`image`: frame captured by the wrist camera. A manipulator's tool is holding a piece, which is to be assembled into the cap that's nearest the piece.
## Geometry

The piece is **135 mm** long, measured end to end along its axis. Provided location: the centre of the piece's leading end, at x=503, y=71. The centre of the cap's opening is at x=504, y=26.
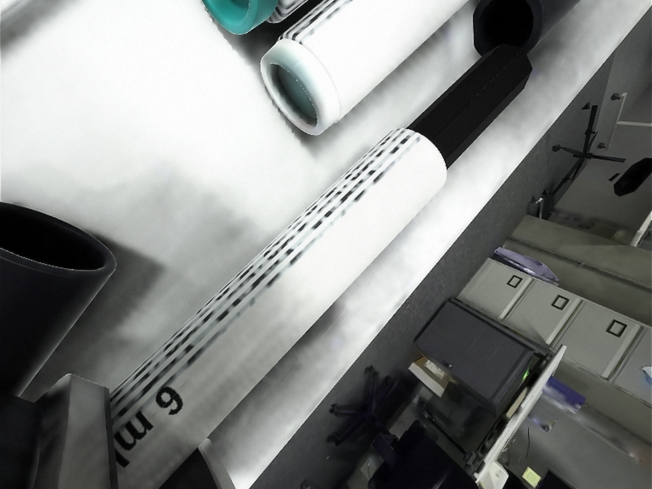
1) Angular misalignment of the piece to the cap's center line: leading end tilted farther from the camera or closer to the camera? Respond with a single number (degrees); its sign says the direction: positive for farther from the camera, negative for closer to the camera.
+1
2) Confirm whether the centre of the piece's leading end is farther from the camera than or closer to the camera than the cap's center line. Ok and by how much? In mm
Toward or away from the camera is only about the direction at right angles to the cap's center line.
closer, 2.6 mm
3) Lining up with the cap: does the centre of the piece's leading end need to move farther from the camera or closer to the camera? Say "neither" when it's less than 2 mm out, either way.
farther
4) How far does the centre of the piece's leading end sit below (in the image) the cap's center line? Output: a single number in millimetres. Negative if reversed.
+8.8
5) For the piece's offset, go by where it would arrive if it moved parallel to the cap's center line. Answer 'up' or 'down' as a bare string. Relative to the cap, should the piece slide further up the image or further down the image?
up
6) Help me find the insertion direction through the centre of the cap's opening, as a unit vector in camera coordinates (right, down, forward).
[0.71, -0.68, 0.21]
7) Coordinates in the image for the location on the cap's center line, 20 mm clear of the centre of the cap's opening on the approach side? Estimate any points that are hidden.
x=461, y=66
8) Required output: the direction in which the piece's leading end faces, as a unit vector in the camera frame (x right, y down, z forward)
[0.69, -0.68, 0.23]
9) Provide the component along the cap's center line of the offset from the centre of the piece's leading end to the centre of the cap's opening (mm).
13.7 mm
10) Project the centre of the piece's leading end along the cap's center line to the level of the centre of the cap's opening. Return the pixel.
x=532, y=44
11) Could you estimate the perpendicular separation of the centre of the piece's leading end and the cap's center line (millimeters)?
9.1 mm
